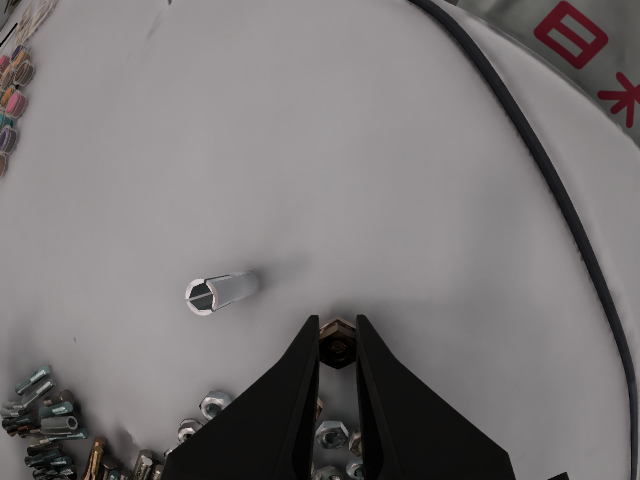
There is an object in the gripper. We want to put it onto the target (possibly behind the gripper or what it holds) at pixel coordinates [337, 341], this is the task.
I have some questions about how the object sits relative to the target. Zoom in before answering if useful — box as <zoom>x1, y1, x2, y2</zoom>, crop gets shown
<zoom>300, 290, 400, 390</zoom>
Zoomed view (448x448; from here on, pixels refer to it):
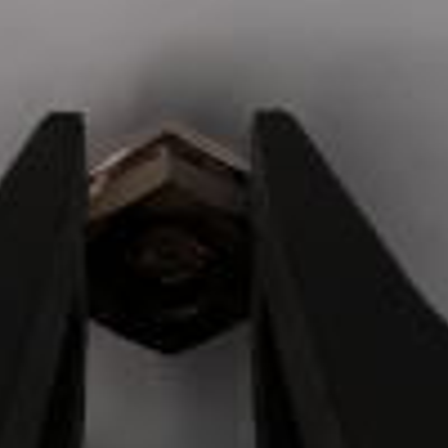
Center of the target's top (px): [168, 230]
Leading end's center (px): [168, 239]
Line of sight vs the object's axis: 25 deg
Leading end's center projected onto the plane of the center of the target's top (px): [168, 235]
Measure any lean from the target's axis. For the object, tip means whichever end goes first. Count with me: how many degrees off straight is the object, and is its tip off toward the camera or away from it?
7 degrees, toward the camera.
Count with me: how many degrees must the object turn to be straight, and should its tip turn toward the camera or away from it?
7 degrees, away from the camera.
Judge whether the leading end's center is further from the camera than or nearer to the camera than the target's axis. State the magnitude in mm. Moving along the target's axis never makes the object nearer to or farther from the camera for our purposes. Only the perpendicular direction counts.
0.4 mm further
